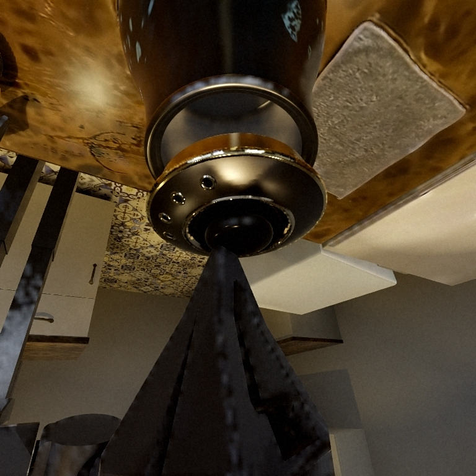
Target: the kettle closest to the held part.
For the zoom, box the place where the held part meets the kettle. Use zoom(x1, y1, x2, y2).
zoom(50, 40, 330, 320)
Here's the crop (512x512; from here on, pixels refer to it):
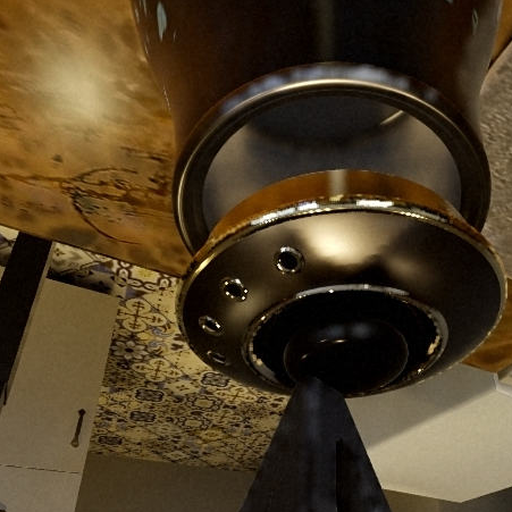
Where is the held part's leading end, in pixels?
(339,279)
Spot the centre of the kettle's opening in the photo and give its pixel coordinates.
(334,229)
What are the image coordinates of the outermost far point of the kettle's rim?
(340,314)
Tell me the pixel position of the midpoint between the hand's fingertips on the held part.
(320,386)
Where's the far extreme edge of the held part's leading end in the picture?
(344,349)
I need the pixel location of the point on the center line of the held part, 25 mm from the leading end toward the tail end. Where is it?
(346,361)
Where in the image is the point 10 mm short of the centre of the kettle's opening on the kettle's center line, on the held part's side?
(336,255)
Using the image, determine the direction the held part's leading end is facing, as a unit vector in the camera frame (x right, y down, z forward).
[-0.07, -0.86, 0.50]
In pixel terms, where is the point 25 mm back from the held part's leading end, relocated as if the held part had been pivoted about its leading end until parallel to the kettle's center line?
(345,361)
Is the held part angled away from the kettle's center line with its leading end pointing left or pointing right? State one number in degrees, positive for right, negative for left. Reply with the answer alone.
-1
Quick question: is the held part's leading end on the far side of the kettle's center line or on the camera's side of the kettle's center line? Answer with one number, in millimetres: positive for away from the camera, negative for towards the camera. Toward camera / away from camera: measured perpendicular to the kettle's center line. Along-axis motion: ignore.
-5.2
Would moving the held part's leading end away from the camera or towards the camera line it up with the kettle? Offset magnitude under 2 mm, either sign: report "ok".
away
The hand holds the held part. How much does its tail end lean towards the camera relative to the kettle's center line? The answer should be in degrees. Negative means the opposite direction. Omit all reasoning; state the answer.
-1
